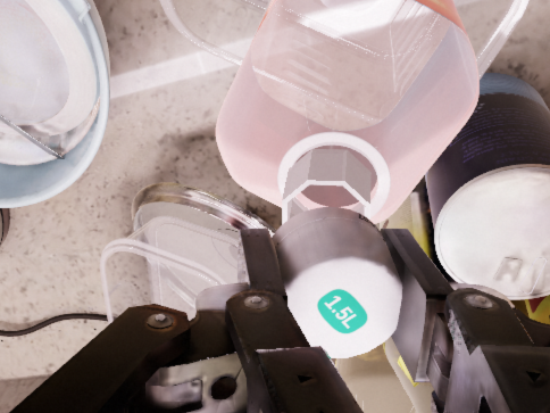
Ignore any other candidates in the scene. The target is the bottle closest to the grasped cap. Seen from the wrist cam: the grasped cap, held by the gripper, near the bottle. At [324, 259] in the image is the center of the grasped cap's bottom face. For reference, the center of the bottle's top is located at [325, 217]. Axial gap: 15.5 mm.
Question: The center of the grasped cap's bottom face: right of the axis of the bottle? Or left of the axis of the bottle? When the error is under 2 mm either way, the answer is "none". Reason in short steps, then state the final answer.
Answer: Leading end at [324, 259], bottle at [325, 217]
Gap along the axis ≈ 15.5 mm
Pushed straight on, it lands at [328, 225]
Its miss has a component of 3.8 px right
Scale that way ≈ 3.67 px/mm
Offset = 3.8 / 3.67 = 1.0 mm
So: none

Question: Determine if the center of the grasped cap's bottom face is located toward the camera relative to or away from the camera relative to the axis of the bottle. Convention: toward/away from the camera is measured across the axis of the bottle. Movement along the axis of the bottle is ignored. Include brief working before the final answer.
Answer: Leading end at [324, 259], bottle at [325, 217]
Gap along the axis ≈ 15.5 mm
Pushed straight on, it lands at [328, 225]
Its miss has a component of 7.5 px away from the camera
Scale that way ≈ 2.99 px/mm
Offset = 7.5 / 2.99 = 2.5 mm
So: Away

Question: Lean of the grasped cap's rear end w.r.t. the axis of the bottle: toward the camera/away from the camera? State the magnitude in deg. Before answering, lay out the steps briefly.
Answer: Leading end at [324, 259]
20 mm back along its center line: [340, 305]
If it were straight, that would be at [319, 310]
The difference has a component of 5.7 px toward the camera
At about 3.25 px/mm, that's 5.7 / 3.25 = 1.8 mm
Its rear end leans asin(1.8 / 20) = 5° that way, so its leading end points away from the camera
So: Toward, 5 degrees

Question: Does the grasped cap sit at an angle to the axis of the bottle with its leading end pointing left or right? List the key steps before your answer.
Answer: Leading end at [324, 259]
20 mm back along its center line: [340, 305]
If it were straight, that would be at [319, 310]
The difference has a component of 19.9 px right
At about 4.39 px/mm, that's 19.9 / 4.39 = 4.5 mm
Its rear end leans asin(4.5 / 20) = 13° that way, so its leading end points left
So: Left
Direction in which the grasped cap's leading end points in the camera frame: [0.00, -0.47, 0.88]
